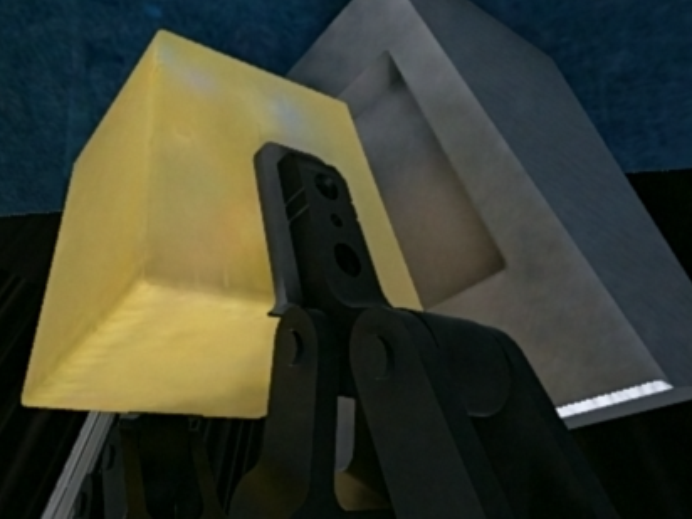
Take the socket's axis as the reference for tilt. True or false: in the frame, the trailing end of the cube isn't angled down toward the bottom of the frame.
True
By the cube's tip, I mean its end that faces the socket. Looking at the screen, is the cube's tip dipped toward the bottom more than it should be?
Yes
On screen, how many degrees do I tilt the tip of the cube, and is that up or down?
5°, up
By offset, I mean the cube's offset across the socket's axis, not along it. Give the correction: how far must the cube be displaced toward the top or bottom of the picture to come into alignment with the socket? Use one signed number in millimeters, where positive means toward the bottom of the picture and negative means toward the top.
-18.2 mm
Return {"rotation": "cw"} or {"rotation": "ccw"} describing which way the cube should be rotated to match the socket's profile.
{"rotation": "cw"}
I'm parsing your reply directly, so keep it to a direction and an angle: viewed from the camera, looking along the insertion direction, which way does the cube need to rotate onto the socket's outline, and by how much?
clockwise 2°
